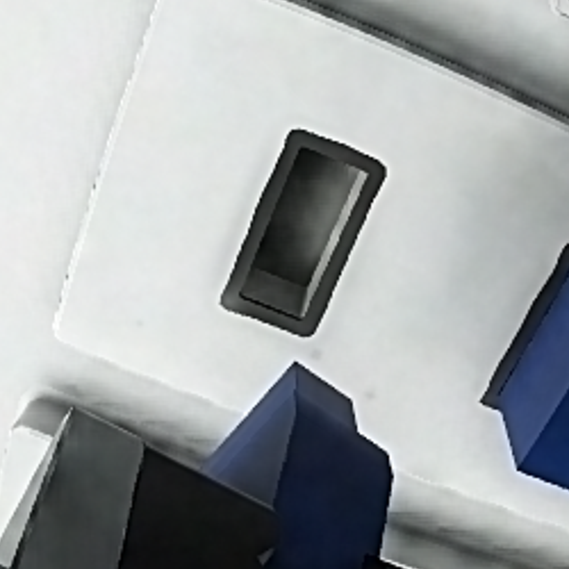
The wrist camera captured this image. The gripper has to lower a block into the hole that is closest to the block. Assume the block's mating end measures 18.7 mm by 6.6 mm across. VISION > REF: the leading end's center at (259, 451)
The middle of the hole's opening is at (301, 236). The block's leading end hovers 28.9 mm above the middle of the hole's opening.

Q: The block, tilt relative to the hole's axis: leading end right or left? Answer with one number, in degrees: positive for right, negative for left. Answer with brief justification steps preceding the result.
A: Leading end at (259, 451)
10 mm back along its center line: (259, 517)
If it were straight, that would be at (247, 519)
The difference has a component of 12.3 px right
At about 12.23 px/mm, that's 12.3 / 12.23 = 1.0 mm
Its back end leans asin(1.0 / 10) = 6° that way, so its leading end points left
Answer: -6

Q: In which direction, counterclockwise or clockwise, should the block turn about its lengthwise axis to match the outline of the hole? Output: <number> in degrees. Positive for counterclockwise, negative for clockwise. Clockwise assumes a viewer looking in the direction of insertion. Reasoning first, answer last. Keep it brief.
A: Across its leading end, its midline runs from (230, 433) to (288, 469)
Matched to the hole, that would run from (225, 440) to (293, 462)
So it's rolled about 17° clockwise
Answer: 17

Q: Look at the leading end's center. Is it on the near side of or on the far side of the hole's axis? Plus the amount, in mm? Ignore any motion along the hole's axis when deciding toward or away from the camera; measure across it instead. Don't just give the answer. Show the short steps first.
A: Leading end at (259, 451), hole at (301, 236)
Gap along the axis ≈ 28.9 mm
Pushed straight in, it lands at (285, 319)
Its miss has a component of 84.3 px to the far side
Scale that way ≈ 7.73 px/mm
Offset = 84.3 / 7.73 = 10.9 mm
Answer: 10.9 mm to the far side

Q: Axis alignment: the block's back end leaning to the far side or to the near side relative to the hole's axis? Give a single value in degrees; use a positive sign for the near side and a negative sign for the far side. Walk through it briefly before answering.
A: Leading end at (259, 451)
10 mm back along its center line: (259, 517)
If it were straight, that would be at (247, 519)
The difference has a component of 3.3 px to the near side
At about 9.41 px/mm, that's 3.3 / 9.41 = 0.4 mm
Its back end leans asin(0.4 / 10) = 2° that way, so its leading end points to the far side
Answer: 2

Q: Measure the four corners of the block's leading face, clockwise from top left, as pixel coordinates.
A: (295, 360), (352, 400), (229, 531), (173, 498)

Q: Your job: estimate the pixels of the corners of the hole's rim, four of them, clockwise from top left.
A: (300, 144), (370, 173), (302, 322), (237, 296)

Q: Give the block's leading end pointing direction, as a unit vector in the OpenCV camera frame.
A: [-0.06, -0.41, 0.91]
